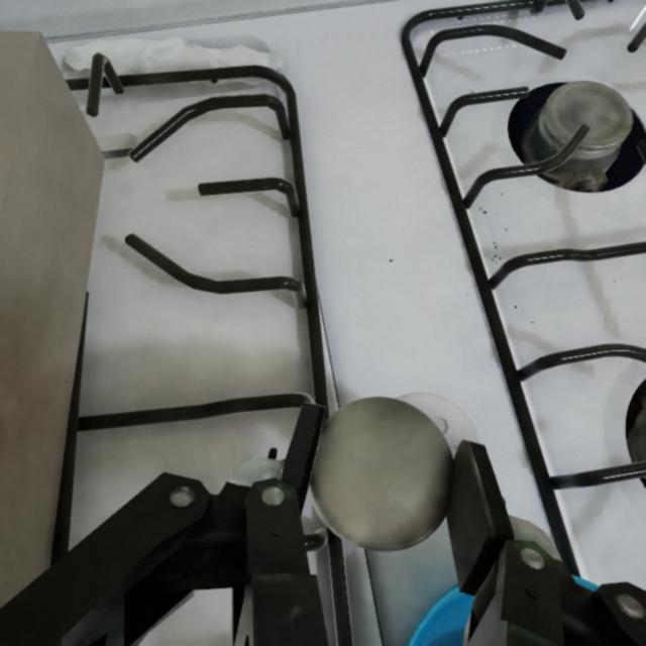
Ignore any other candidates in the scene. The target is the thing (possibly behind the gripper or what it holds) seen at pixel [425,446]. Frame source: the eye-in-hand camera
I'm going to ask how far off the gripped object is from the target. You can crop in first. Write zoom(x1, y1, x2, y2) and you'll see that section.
zoom(100, 220, 500, 620)
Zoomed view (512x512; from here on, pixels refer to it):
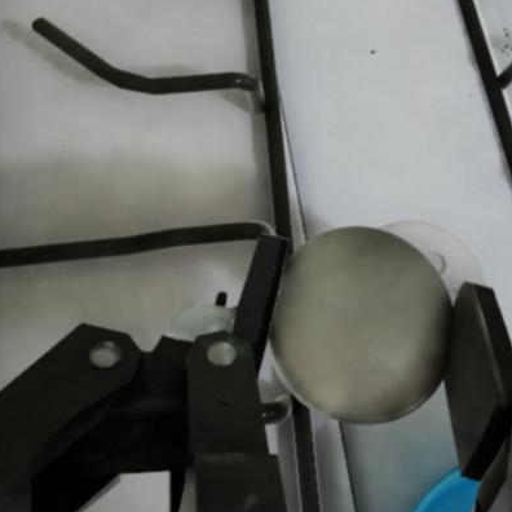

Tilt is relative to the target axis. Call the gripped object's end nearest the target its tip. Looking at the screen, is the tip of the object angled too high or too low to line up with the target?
Too low

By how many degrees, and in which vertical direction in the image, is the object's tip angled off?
3° down

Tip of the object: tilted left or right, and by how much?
Left by 5°

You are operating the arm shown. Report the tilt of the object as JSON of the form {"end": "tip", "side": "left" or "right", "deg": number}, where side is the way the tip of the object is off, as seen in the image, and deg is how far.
{"end": "tip", "side": "left", "deg": 5}

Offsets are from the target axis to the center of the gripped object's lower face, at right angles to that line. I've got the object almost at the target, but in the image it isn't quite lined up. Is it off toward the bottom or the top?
bottom

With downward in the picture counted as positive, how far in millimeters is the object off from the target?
+9.1 mm
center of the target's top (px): (417, 290)
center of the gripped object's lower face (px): (352, 325)
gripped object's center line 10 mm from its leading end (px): (360, 320)
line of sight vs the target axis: 13°
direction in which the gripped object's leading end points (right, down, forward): [-0.09, 0.40, 0.91]
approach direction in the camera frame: [0.00, 0.35, 0.94]

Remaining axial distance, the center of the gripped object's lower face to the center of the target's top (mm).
Hard to tell from nearly end-on: about 0 to 17 mm. A side view would settle it.
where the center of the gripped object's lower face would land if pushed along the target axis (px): (350, 326)
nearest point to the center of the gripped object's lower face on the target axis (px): (421, 288)
